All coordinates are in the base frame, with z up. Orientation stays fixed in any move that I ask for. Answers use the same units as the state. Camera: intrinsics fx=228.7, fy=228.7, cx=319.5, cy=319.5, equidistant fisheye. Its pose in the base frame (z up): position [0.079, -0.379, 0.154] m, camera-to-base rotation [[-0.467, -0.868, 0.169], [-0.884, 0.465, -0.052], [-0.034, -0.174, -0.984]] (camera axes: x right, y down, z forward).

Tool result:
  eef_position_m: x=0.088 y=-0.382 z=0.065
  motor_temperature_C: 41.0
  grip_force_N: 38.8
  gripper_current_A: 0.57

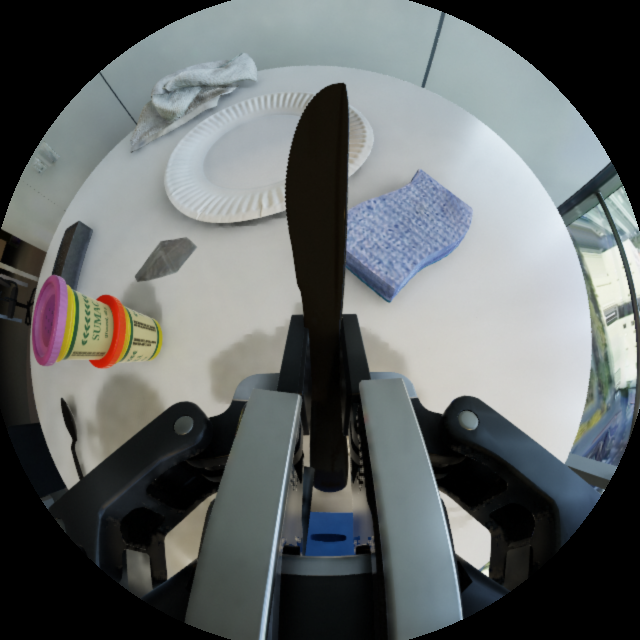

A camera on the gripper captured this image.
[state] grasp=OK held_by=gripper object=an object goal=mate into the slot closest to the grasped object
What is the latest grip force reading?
38.8 N
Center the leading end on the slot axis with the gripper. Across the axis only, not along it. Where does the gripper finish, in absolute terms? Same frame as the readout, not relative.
x=0.080 y=-0.377 z=0.084
